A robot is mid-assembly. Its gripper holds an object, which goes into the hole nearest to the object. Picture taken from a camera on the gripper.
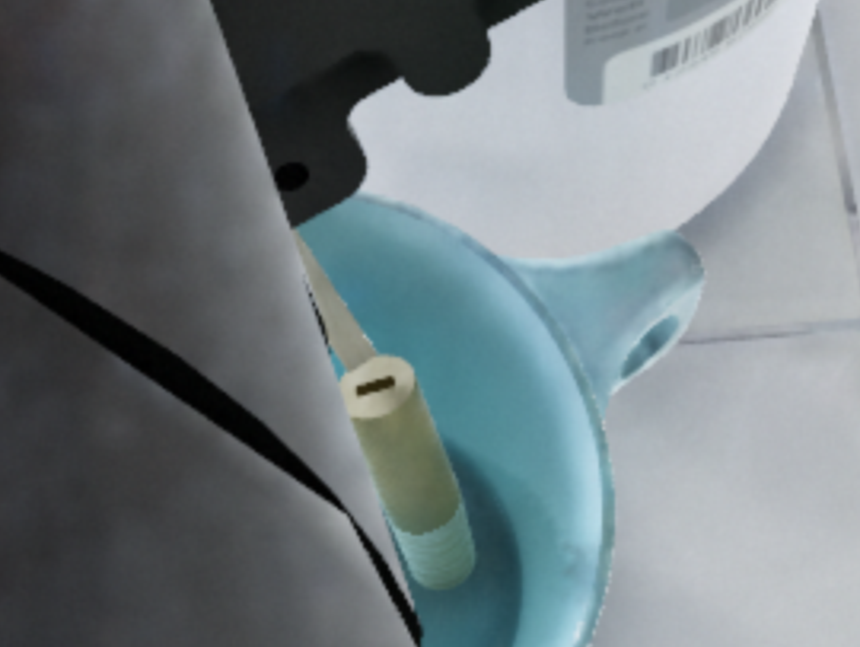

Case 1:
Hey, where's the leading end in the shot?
[362, 362]
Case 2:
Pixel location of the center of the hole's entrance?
[375, 386]
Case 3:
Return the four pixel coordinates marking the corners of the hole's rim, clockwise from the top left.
[354, 386], [393, 374], [395, 386], [356, 397]
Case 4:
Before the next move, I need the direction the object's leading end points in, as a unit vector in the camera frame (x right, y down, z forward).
[0.46, 0.76, 0.46]
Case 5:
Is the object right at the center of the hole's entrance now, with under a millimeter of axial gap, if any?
no
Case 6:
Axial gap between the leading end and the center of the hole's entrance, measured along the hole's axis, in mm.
3.5 mm
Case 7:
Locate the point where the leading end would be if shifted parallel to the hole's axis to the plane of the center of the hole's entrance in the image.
[368, 378]
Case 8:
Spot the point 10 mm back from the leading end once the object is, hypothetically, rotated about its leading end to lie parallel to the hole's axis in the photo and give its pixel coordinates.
[341, 313]
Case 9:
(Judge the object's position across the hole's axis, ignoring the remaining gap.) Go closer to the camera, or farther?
Closer.
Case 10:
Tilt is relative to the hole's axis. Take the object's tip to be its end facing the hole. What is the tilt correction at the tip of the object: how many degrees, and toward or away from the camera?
11° away from the camera
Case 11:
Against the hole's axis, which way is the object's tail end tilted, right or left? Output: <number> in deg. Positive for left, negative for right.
9
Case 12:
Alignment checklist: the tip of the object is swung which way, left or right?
right
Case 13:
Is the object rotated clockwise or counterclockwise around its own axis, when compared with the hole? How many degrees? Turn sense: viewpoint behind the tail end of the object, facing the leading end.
Unclear from this view: somewhere between 5 degrees clockwise and 25 degrees counterclockwise. A closer look or another angle would help.
